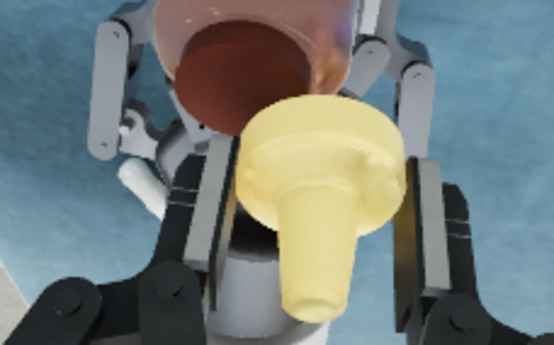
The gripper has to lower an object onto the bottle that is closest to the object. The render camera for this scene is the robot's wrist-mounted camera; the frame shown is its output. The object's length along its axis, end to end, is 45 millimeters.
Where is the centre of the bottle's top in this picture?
(240,96)

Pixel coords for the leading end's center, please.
(321,152)

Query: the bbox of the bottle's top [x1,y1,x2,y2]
[174, 43, 308, 140]

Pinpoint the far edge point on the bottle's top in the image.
(236,139)

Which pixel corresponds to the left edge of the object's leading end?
(239,140)

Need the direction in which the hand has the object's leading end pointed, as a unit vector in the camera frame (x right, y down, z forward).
[0.08, -0.81, 0.58]

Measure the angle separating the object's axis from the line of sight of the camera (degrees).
50 deg

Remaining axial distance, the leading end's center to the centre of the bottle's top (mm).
14.6 mm

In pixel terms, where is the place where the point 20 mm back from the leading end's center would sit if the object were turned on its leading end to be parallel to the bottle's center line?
(312,217)

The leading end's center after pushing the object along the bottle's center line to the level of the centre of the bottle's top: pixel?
(326,110)

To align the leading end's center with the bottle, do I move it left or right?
Left

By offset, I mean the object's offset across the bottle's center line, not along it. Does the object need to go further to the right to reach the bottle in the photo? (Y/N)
N

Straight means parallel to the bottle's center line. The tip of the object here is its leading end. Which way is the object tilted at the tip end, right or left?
Left

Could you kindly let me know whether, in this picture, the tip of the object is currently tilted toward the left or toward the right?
The tip is tilted toward the left.

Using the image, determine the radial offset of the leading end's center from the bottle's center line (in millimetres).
23.4 mm
